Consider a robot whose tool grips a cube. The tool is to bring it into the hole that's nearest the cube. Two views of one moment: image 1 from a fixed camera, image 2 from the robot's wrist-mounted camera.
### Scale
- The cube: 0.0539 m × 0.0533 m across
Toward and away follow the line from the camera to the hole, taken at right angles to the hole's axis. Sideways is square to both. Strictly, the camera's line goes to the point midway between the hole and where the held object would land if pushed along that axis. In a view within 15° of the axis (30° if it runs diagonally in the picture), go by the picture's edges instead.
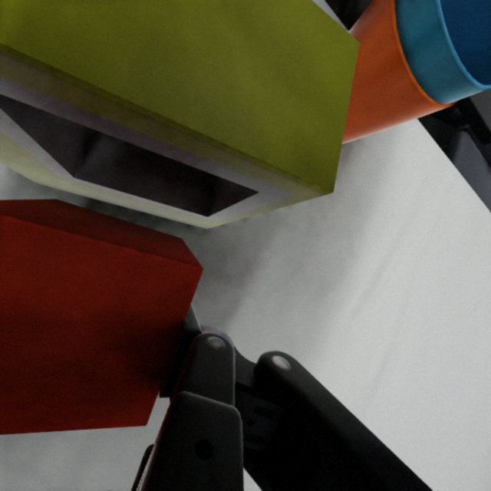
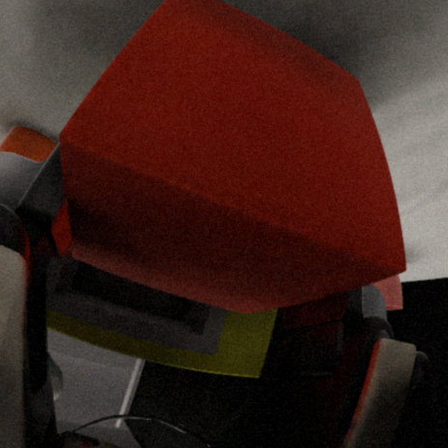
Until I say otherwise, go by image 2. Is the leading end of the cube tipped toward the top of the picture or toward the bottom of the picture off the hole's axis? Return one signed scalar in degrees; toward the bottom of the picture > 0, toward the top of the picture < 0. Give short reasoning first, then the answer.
Leading end at (185, 211)
50 mm back along its center line: (274, 102)
If it were straight, that would be at (253, 137)
The difference has a component of 43.1 px toward the top of the picture
At about 5.05 px/mm, that's 43.1 / 5.05 = 8.5 mm
Its rear end leans asin(8.5 / 50) = 10° that way, so its leading end points toward the bottom of the picture
Answer: 10
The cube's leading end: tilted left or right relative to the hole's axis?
Left
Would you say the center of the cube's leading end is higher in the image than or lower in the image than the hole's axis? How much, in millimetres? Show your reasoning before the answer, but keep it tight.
Leading end at (185, 211), hole at (150, 245)
Gap along the axis ≈ 16.0 mm
Pushed straight in, it lands at (176, 221)
Its miss has a component of 25.4 px toward the top of the picture
Scale that way ≈ 2.68 px/mm
Offset = 25.4 / 2.68 = 9.5 mm
Answer: Higher, 9.5 mm
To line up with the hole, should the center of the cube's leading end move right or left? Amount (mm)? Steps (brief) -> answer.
Leading end at (185, 211), hole at (150, 245)
Gap along the axis ≈ 16.0 mm
Pushed straight in, it lands at (176, 221)
Its miss has a component of 26.1 px right
Scale that way ≈ 2.71 px/mm
Offset = 26.1 / 2.71 = 9.6 mm
Answer: Left, 9.6 mm
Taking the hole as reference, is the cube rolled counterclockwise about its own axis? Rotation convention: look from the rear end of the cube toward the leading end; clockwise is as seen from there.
No
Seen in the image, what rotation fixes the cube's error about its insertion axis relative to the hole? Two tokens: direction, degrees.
anticlockwise 2
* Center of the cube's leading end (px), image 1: (118, 227)
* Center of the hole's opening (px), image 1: (149, 183)
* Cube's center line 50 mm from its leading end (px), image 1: (75, 354)
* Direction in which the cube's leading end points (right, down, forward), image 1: [0.35, -0.94, -0.06]
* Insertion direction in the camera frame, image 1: [0.21, -0.97, 0.10]
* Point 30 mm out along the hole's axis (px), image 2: (161, 233)
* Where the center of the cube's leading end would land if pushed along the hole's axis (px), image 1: (129, 185)
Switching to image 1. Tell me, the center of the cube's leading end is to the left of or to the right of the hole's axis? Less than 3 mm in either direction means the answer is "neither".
Left
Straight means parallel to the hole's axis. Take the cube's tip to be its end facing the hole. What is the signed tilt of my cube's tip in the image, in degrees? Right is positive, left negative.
3°
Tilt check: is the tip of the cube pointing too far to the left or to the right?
right
